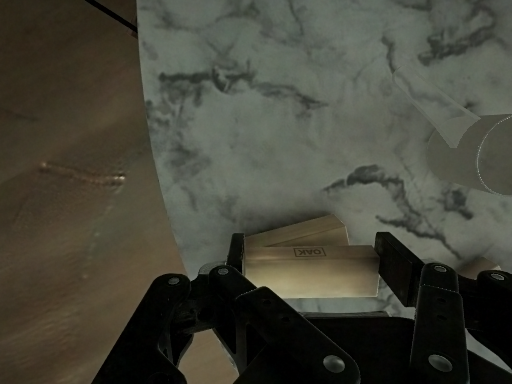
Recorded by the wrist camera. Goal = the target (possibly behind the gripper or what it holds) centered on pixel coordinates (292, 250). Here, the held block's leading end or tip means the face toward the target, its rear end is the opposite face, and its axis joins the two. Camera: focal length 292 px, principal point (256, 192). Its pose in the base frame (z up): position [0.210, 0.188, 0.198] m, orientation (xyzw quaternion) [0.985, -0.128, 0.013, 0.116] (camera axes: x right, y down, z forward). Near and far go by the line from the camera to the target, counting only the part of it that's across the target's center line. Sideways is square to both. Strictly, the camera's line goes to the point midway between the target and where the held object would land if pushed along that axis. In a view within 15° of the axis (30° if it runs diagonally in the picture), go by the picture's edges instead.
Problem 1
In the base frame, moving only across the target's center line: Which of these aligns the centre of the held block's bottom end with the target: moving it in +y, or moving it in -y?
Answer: +y
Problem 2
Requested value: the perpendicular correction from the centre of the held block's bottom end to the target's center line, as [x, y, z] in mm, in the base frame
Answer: [-5.3, 3.7, 0.0]
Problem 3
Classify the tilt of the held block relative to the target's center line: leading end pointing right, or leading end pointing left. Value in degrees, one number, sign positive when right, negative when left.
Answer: 5
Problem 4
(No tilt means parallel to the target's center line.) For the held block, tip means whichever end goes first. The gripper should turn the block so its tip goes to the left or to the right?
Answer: So the tip goes to the left.
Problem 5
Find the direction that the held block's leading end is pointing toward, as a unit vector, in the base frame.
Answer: [0.07, 0.07, -1.00]
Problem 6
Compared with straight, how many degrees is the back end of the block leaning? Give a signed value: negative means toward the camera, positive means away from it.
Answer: +3°
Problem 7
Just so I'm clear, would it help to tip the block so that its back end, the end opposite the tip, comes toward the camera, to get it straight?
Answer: Yes
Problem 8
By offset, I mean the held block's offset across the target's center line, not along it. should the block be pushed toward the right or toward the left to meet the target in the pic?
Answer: toward the left
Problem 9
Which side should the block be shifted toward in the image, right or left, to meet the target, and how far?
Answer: Left, 4.6 mm
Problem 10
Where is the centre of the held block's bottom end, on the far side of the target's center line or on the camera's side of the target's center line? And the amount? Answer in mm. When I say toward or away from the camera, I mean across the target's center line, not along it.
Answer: far side, 4.6 mm
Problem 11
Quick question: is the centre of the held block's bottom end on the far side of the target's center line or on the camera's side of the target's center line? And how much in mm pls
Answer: far side, 4.6 mm
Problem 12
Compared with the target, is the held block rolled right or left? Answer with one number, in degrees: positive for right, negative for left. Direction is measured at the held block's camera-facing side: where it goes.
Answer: 13
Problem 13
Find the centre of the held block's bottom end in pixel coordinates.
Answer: (306, 264)
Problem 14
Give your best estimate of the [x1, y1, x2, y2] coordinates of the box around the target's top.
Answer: [232, 225, 350, 275]
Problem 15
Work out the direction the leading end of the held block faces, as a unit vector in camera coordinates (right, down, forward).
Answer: [-0.01, -0.31, 0.95]
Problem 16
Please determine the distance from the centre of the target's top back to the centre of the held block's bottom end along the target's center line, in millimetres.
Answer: 14.9 mm
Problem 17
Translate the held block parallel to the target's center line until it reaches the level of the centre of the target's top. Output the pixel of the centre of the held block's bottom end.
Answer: (301, 253)
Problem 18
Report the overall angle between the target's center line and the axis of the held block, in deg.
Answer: 6 degrees
